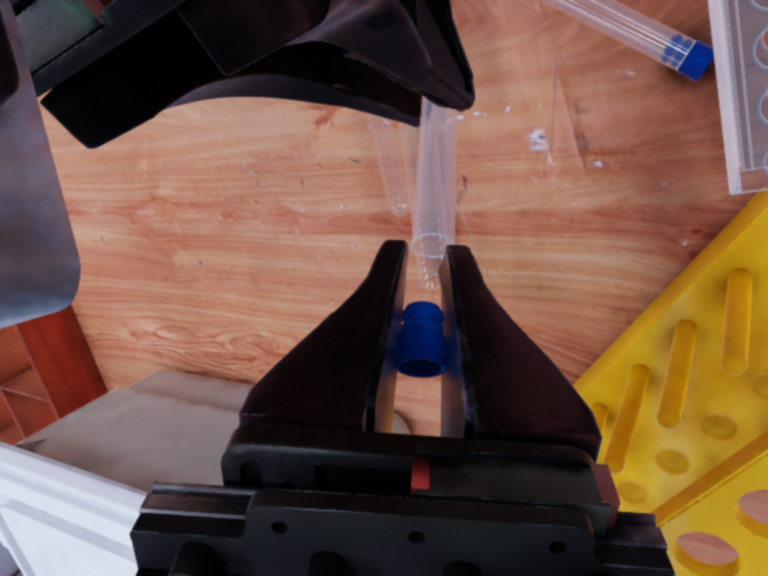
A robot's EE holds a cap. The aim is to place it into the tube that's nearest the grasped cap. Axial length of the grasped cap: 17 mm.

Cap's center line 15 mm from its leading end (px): (420, 362)
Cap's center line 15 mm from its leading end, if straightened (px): (420, 362)
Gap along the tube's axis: 20 mm
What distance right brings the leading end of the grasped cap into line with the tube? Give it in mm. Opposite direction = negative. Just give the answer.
+2
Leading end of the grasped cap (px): (422, 309)
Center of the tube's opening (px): (433, 246)
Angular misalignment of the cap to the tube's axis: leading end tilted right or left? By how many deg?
Left, 1°
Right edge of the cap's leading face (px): (443, 310)
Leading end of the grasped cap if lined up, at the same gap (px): (430, 310)
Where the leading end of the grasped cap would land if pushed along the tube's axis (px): (426, 245)
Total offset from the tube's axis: 2 mm
